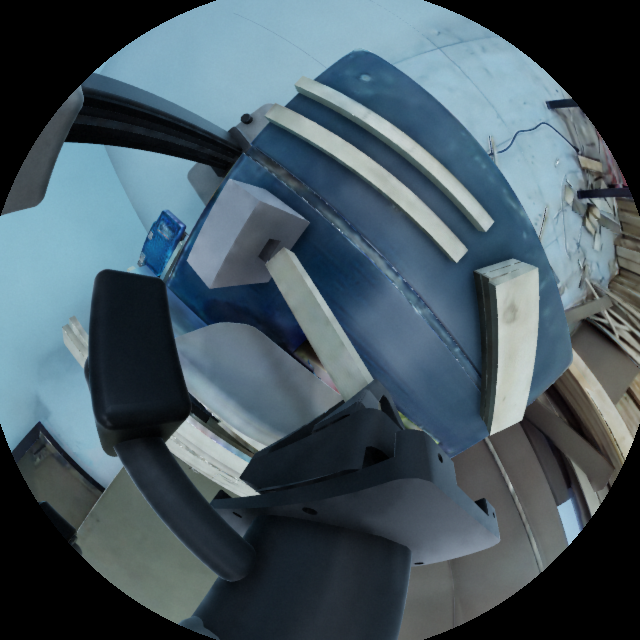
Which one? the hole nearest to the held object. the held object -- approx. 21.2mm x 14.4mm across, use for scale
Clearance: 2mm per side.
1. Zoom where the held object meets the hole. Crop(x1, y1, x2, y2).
crop(220, 190, 380, 350)
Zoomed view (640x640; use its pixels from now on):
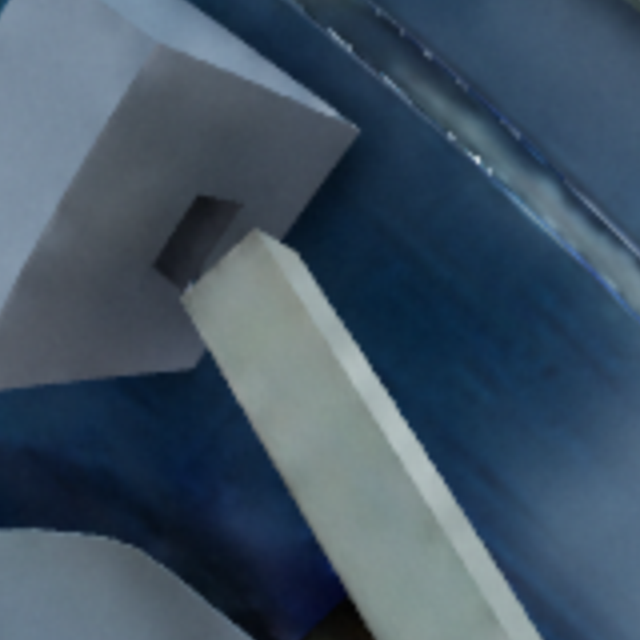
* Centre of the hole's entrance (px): [190, 246]
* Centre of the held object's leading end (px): [238, 273]
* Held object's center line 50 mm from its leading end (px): [352, 463]
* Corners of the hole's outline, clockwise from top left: [197, 194], [244, 203], [183, 294], [134, 292]
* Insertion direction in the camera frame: [-0.72, -0.68, 0.14]
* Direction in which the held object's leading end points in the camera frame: [-0.49, -0.80, 0.35]
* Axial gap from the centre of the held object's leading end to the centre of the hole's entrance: 15.2 mm
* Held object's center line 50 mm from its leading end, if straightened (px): [416, 435]
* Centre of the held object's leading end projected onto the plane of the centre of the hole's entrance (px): [190, 230]
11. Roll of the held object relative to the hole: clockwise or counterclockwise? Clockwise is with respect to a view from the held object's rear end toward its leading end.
Clockwise
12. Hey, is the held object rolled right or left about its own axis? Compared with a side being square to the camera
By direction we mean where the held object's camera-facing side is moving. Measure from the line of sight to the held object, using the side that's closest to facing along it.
Left
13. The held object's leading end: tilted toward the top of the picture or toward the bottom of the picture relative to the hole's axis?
Up
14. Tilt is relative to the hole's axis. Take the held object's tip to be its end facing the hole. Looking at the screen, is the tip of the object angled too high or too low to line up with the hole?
Too high
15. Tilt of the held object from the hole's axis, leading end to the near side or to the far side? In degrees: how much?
Far side, 14.1°
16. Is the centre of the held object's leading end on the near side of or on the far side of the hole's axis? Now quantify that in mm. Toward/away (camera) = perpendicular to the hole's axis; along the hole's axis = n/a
Near side, 4.6 mm
